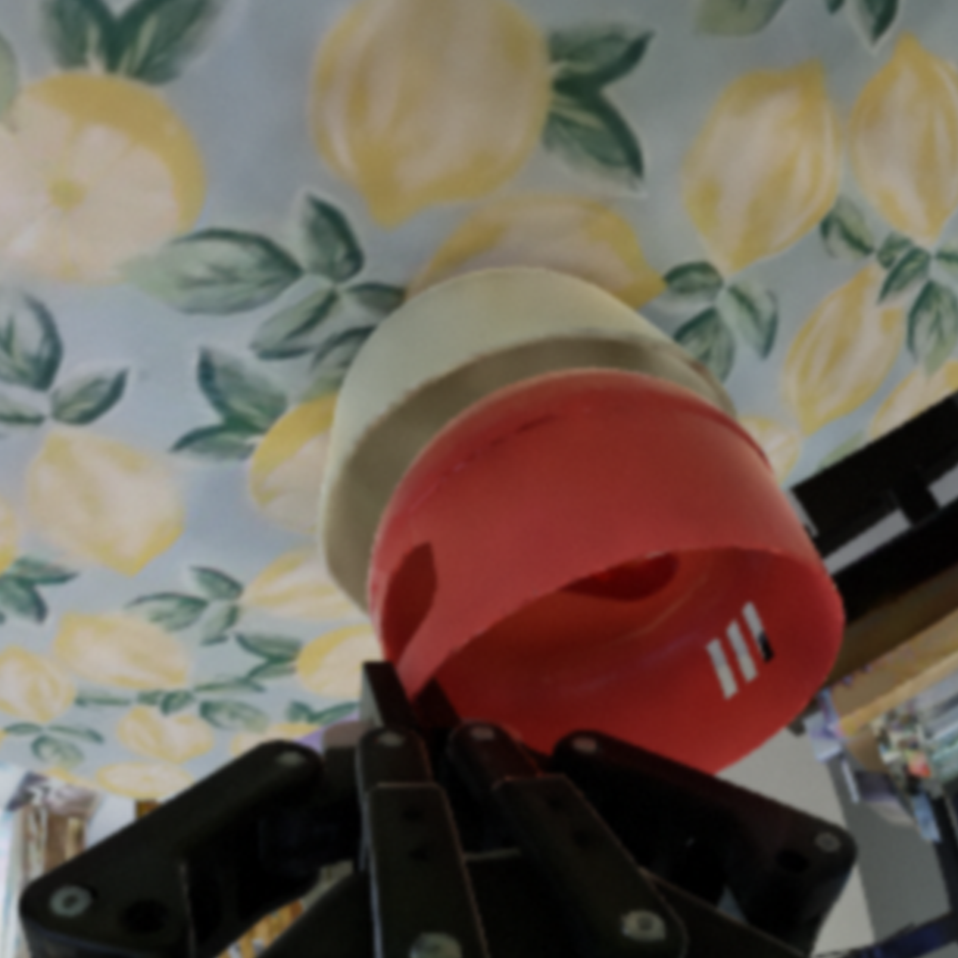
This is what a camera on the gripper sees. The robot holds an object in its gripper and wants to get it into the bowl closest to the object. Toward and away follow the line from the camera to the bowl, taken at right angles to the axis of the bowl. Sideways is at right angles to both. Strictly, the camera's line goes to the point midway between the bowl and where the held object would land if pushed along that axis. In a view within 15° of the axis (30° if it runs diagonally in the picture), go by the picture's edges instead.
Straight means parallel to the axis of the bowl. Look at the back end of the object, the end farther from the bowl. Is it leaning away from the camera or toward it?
Toward it
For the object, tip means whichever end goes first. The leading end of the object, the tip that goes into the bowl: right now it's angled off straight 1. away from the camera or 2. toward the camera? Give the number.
1
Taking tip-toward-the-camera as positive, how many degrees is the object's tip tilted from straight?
-5 degrees
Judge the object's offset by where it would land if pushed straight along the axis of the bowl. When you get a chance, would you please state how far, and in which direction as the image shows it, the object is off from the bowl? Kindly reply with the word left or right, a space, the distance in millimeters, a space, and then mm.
right 5.5 mm
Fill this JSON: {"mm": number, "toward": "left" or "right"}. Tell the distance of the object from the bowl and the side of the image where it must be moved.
{"mm": 5.5, "toward": "left"}
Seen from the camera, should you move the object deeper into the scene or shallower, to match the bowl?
Deeper
